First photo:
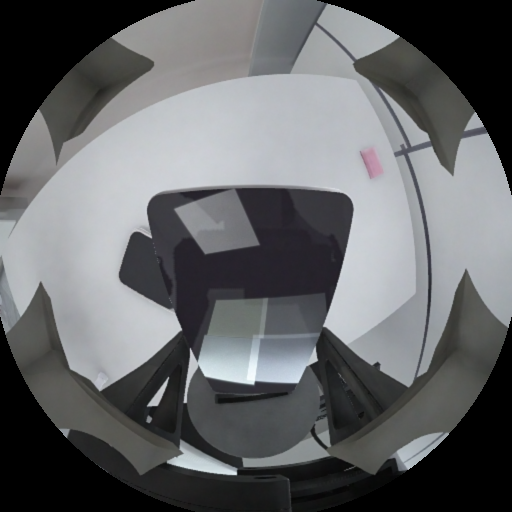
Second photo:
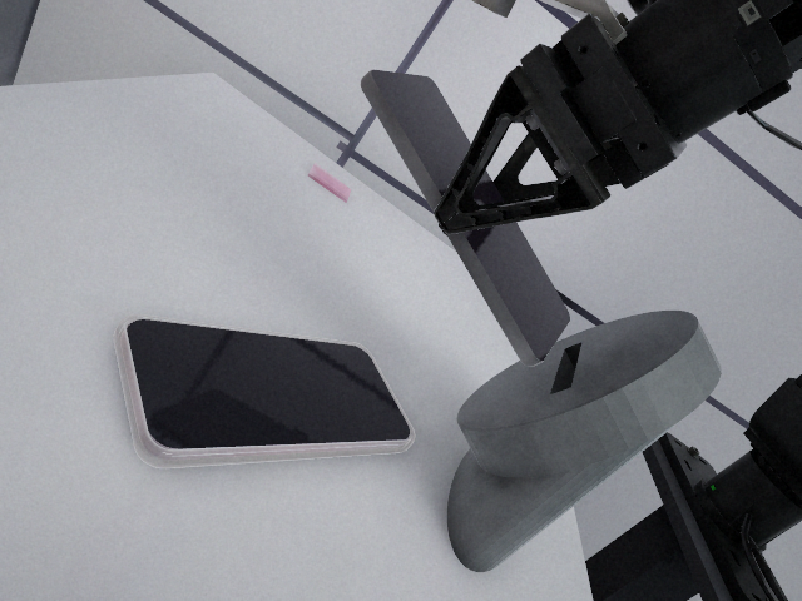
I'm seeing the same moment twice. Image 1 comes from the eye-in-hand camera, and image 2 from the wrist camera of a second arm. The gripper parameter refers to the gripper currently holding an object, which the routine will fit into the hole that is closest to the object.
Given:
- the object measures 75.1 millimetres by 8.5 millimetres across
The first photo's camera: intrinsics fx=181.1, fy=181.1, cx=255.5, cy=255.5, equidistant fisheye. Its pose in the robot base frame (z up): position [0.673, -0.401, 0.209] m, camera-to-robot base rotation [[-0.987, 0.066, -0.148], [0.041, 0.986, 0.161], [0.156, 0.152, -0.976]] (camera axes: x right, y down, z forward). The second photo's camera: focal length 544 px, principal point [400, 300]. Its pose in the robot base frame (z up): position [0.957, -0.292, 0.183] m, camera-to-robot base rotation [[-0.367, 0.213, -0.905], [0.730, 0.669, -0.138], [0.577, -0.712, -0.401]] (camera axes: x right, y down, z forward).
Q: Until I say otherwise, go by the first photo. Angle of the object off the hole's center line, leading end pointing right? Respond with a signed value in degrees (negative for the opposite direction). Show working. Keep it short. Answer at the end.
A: Leading end at [253, 390]
50 mm back along its center line: [253, 368]
If it were straight, that would be at [254, 371]
The difference has a component of 1.8 px left
At about 1.41 px/mm, that's 1.8 / 1.41 = 1.3 mm
Its tail end leans asin(1.3 / 50) = 1° that way, so its leading end points right
Final answer: 1
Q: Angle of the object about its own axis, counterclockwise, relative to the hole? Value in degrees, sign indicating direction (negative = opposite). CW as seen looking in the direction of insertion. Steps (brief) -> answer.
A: Across its leading end, its midline runs from [217, 388] to [290, 387]
Matched to the hole, that would run from [216, 393] to [289, 383]
So it's rolled about 8° clockwise
Final answer: -8
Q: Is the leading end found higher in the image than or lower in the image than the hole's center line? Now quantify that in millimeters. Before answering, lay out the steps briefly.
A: Leading end at [253, 390], hole at [253, 395]
Gap along the axis ≈ 14.7 mm
Pushed straight in, it lands at [253, 393]
Its miss has a component of 2.0 px up in the image
Scale that way ≈ 0.89 px/mm
Offset = 2.0 / 0.89 = 2.2 mm
Final answer: higher, 2.2 mm
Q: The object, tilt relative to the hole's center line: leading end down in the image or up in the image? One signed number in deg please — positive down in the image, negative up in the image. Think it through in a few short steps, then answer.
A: Leading end at [253, 390]
50 mm back along its center line: [253, 368]
If it were straight, that would be at [254, 371]
The difference has a component of 3.4 px up in the image
At about 1.22 px/mm, that's 3.4 / 1.22 = 2.8 mm
Its tail end leans asin(2.8 / 50) = 3° that way, so its leading end points down in the image
Final answer: 3
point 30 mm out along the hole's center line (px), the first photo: [254, 387]
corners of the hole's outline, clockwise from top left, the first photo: [214, 393], [290, 384], [292, 393], [214, 403]
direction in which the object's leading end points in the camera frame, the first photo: [0.00, 0.88, 0.47]
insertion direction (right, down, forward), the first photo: [-0.02, 0.85, 0.52]
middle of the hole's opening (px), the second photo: [567, 365]
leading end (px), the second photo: [551, 342]
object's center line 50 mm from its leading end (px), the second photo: [505, 263]
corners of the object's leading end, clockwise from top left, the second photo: [559, 325], [571, 319], [542, 364], [527, 370]
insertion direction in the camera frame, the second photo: [0.45, 0.89, 0.02]
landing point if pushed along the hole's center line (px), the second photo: [563, 366]
